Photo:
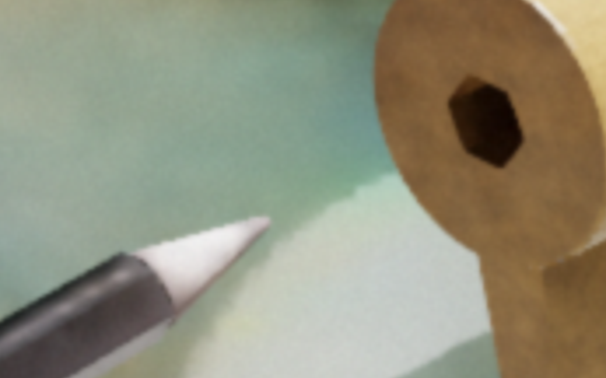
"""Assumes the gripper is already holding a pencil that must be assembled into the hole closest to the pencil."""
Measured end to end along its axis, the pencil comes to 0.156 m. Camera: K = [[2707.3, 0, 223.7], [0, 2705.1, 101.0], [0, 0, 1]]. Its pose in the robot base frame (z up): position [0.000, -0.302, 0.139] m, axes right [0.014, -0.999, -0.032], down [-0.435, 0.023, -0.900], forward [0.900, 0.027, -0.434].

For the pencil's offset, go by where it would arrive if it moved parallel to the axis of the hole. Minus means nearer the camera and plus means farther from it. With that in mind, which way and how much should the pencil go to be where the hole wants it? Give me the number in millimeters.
+1.5 mm
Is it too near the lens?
Yes
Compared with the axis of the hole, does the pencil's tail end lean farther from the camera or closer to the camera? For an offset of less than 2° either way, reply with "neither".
Farther
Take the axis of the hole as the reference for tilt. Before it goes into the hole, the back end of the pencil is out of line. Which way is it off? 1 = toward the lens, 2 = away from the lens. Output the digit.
2
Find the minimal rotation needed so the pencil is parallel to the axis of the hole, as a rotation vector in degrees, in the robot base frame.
[5, 5, 2]
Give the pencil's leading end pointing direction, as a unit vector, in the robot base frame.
[0.65, -0.75, 0.12]
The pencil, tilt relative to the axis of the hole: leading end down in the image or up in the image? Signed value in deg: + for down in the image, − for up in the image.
-4
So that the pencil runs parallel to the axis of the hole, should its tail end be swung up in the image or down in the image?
Up
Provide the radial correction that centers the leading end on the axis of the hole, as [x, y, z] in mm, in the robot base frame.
[0.8, 0.7, -1.1]
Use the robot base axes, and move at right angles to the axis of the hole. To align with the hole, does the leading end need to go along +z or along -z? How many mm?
-z, 1.1 mm
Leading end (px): [267, 221]
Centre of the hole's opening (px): [485, 121]
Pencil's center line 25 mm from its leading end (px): [14, 368]
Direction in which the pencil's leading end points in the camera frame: [0.75, -0.41, 0.52]
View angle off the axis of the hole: 48°
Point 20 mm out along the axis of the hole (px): [316, 201]
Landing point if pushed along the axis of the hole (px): [494, 113]
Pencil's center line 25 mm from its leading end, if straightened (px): [18, 339]
